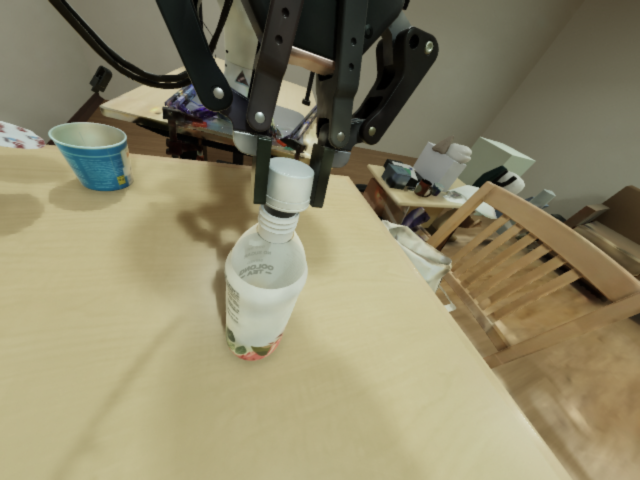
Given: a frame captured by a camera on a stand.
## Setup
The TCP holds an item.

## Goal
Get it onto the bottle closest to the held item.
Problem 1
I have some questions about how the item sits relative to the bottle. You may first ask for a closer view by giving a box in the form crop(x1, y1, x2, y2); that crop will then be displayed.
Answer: crop(230, 140, 330, 240)
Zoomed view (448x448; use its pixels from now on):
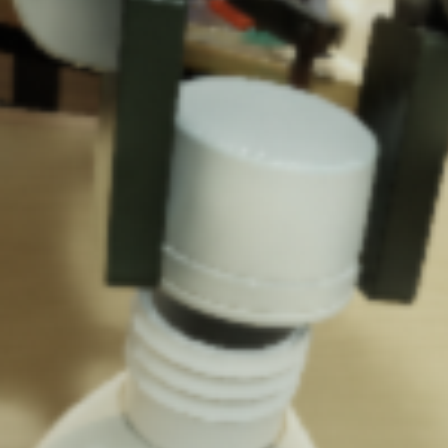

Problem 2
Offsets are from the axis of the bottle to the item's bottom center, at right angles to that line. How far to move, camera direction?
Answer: 6.8 mm toward the camera.

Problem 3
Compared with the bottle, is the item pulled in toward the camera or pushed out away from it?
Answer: Pushed out

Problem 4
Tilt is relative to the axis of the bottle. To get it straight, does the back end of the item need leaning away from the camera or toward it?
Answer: Toward the camera

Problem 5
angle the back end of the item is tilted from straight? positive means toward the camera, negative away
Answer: -6°

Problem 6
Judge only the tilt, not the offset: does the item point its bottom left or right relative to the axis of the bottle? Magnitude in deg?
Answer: 1 deg right

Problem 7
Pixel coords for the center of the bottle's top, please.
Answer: [226, 301]

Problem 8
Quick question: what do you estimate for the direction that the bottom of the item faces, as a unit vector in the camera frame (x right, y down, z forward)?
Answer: [-0.26, 0.77, 0.59]

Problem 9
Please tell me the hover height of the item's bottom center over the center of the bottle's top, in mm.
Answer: 2.1

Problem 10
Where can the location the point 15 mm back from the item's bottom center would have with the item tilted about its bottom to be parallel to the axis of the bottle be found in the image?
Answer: [266, 179]

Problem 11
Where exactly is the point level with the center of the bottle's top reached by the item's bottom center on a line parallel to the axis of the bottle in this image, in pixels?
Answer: [244, 278]

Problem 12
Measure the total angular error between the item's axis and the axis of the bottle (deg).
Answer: 6
